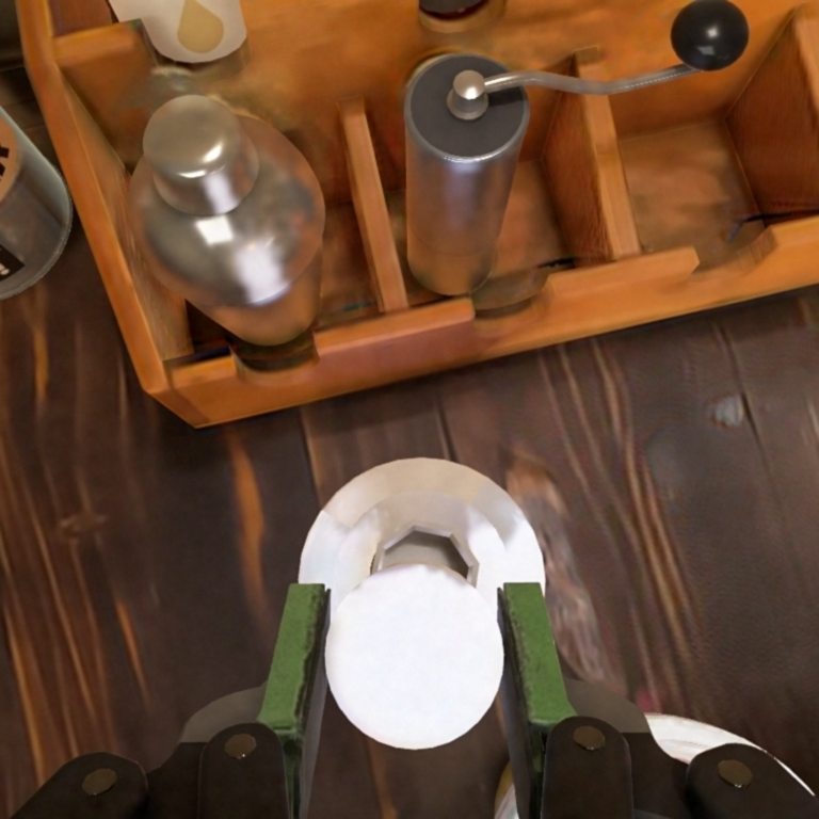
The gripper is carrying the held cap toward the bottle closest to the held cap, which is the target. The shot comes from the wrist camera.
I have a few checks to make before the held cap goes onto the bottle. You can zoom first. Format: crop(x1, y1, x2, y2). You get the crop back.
crop(170, 399, 590, 819)
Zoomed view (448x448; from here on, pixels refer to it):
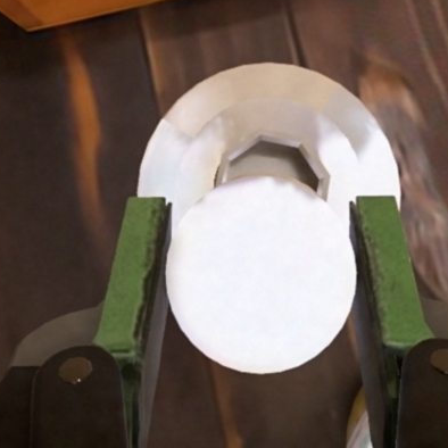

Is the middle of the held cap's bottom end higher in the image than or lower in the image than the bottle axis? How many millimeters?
14 mm lower

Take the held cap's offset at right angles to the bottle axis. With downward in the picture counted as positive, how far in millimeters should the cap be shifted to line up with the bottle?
-14 mm

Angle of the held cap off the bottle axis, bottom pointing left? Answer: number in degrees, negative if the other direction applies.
-1

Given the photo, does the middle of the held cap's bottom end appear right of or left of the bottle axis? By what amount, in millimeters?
2 mm left

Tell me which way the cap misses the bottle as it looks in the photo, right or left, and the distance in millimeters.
Left, 2 millimeters

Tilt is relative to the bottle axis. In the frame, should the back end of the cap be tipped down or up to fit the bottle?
up

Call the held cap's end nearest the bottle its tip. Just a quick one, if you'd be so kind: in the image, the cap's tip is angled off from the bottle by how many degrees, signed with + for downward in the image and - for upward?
-4°

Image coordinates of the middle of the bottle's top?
(271, 187)

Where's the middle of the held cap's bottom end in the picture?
(262, 258)

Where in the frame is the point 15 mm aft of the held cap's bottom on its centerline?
(261, 269)

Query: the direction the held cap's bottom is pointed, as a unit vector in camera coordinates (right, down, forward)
[0.03, 0.16, 0.99]

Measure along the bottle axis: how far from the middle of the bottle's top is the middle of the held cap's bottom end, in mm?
Unclear from nearly end-on: probably 11 to 31 mm. A side view would help.

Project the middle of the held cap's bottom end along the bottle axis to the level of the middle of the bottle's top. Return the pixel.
(262, 251)

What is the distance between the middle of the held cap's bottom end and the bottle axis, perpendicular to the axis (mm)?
14
